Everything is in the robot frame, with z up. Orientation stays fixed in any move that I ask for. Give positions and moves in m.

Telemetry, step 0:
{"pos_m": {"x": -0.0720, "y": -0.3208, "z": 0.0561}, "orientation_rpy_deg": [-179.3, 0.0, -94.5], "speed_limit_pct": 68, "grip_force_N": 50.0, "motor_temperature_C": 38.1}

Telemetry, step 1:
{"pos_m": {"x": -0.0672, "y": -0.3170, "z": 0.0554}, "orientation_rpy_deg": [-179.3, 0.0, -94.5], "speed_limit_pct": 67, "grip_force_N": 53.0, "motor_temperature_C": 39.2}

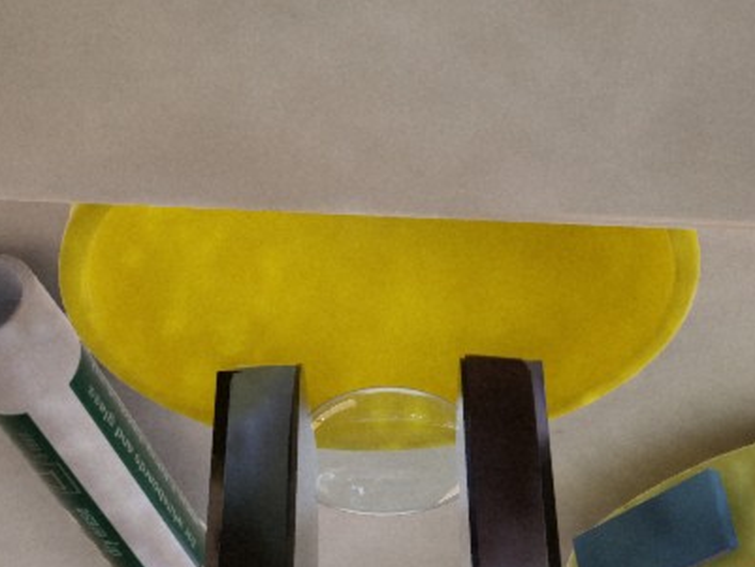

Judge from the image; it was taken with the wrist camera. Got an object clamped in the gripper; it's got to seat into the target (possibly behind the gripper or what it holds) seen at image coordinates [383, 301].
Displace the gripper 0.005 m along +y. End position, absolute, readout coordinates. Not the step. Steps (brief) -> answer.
Now at {"x": -0.0672, "y": -0.3170, "z": 0.0554}
Move by {"x": 0.0000, "y": 0.0050, "z": 0.0000}
x: -0.0672 + 0.0000 = -0.0672
y: -0.3170 + 0.0050 = -0.3120
z: 0.0554 + 0.0000 = 0.0554
So: {"x": -0.0672, "y": -0.3120, "z": 0.0554}
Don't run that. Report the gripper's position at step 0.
{"x": -0.0720, "y": -0.3208, "z": 0.0561}
